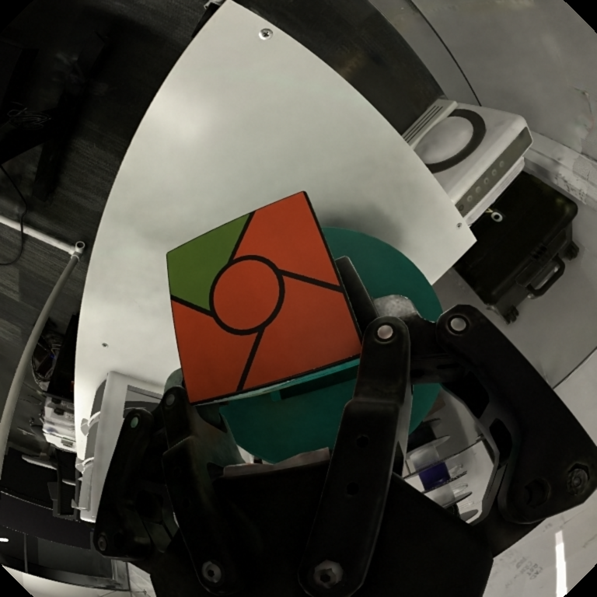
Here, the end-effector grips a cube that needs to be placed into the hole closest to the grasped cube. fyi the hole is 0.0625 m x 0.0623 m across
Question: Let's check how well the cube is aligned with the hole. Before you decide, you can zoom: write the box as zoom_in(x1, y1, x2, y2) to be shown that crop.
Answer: zoom_in(160, 190, 450, 480)
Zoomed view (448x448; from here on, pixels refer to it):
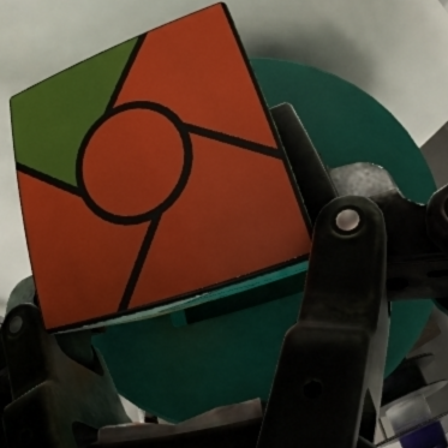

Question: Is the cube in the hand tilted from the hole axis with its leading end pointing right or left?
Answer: right

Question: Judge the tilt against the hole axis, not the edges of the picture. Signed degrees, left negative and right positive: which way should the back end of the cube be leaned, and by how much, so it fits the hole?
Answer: +9.3°

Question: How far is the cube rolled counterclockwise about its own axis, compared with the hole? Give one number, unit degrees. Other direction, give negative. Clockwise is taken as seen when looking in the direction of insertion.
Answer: 0.4

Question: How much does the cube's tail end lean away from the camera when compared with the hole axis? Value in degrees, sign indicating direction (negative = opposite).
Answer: -10.0

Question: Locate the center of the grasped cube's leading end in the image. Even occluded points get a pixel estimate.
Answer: (204, 209)

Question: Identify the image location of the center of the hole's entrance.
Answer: (240, 216)

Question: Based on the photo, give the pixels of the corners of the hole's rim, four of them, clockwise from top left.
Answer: (139, 165), (296, 120), (357, 273), (173, 327)

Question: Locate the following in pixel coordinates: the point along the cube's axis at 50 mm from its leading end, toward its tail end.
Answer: (145, 170)

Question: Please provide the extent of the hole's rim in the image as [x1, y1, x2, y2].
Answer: [139, 120, 357, 327]

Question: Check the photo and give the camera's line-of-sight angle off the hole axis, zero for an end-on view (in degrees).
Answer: 21.1°

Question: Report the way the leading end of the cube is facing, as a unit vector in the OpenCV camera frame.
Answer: [0.23, 0.26, 0.94]

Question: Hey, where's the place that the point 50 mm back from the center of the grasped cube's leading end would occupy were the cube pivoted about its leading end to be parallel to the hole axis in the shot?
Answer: (172, 124)

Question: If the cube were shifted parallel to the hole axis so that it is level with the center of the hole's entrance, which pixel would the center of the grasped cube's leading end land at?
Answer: (209, 220)
